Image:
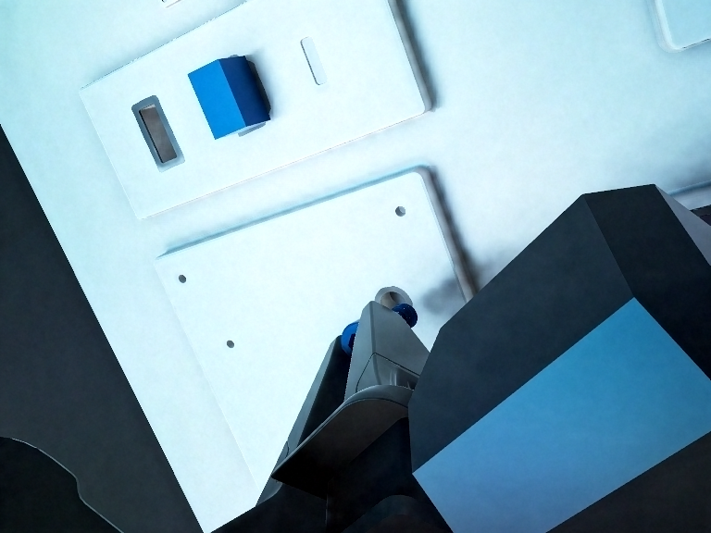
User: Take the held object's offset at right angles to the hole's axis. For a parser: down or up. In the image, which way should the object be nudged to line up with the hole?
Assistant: down
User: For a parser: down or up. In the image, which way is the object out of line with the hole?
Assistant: up
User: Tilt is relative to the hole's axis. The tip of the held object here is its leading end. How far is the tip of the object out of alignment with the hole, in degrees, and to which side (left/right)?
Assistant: 12 degrees, right
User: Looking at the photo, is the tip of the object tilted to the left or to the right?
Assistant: To the right.
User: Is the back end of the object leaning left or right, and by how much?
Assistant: Left, 12°
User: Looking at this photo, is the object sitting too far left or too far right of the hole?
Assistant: It's sitting too far right.
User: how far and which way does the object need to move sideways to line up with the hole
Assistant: 7.3 mm left
